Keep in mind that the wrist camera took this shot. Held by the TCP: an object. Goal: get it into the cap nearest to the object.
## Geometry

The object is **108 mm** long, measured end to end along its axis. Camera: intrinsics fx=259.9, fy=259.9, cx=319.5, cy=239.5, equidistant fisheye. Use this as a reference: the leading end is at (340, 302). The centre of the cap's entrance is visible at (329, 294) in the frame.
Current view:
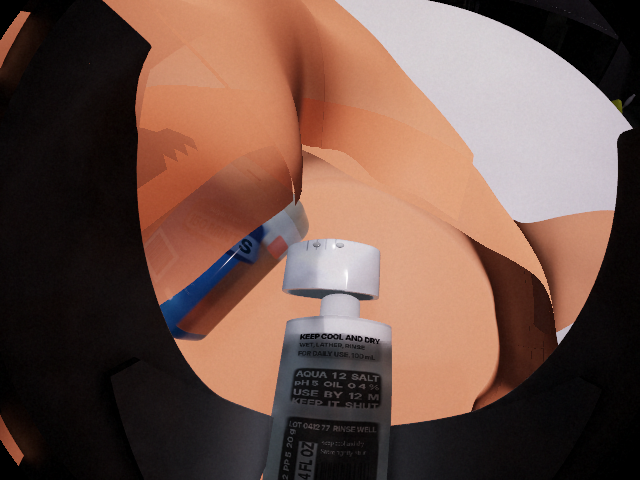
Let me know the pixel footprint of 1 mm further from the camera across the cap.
0.4
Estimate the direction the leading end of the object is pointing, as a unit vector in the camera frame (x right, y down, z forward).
[0.10, -0.77, 0.63]
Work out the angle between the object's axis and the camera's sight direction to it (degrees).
64
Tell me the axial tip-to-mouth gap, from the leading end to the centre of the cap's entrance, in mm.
3
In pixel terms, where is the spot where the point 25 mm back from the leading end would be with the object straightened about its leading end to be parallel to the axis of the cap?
(335, 357)
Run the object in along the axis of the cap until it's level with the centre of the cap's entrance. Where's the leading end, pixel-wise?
(341, 295)
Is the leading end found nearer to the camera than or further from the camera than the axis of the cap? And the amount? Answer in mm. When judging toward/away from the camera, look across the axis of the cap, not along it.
Can't tell exactly from this view: somewhere between 11 mm nearer and 1 mm further. A closer look or another angle would help.
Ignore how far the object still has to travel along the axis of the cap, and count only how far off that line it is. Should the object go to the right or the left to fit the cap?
It should go to the left.
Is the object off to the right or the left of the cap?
It's off to the right.
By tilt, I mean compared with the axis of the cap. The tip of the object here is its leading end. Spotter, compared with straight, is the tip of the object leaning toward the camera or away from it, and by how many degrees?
Away from the camera, 17°
